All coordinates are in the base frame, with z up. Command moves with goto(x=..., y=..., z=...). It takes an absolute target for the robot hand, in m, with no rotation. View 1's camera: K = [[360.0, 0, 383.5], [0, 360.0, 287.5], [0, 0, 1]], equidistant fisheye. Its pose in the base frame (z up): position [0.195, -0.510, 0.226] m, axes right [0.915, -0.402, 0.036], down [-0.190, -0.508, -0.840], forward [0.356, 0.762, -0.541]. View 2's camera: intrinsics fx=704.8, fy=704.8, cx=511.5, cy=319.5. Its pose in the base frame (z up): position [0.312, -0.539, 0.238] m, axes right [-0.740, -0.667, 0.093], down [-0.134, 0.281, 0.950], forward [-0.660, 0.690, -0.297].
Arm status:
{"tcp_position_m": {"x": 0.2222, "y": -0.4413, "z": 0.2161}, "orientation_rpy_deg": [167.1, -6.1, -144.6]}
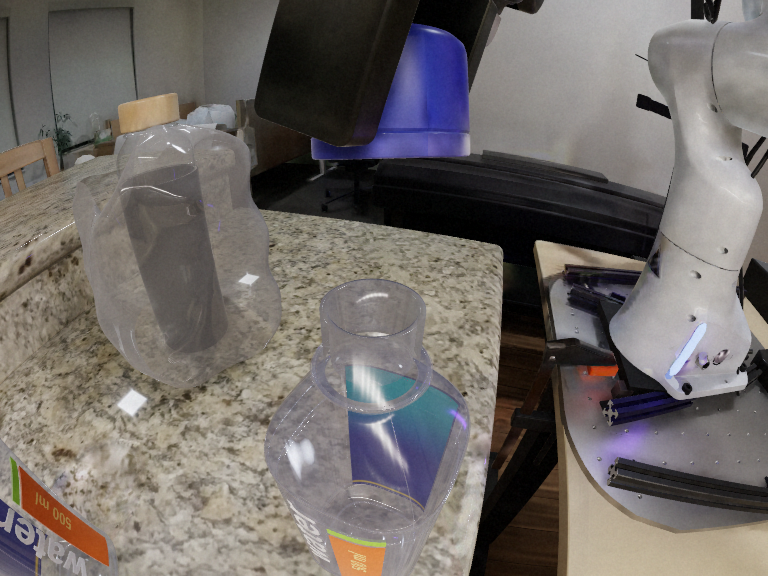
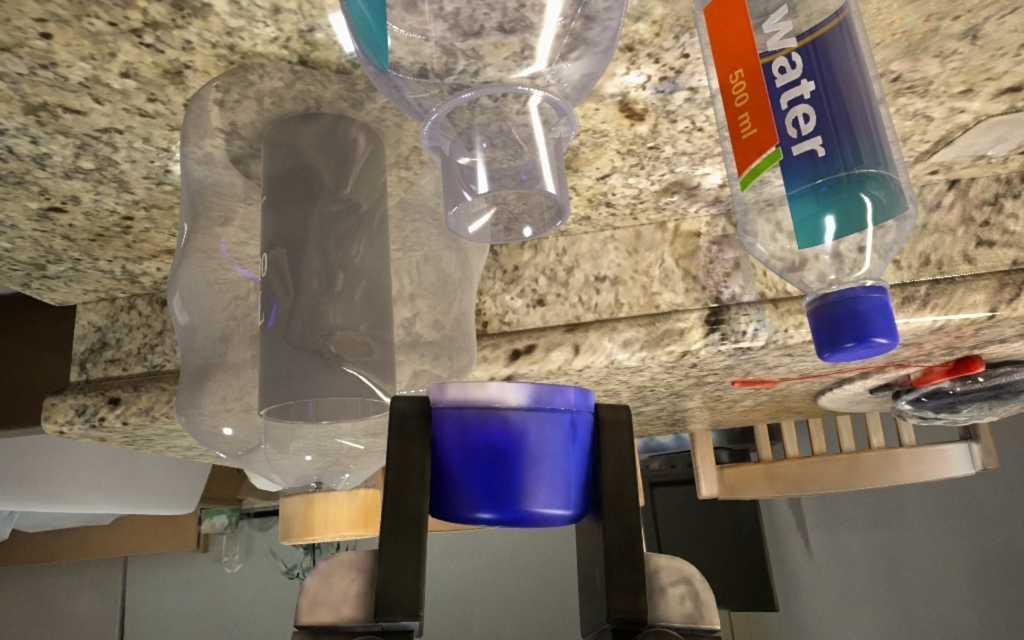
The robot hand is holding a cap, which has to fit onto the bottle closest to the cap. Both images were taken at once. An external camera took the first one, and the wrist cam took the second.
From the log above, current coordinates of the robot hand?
{"x": 0.2222, "y": -0.4413, "z": 0.2161}
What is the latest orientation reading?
[167.1, -6.1, -144.6]
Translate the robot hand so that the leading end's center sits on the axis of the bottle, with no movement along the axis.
goto(x=0.2189, y=-0.4419, z=0.2161)
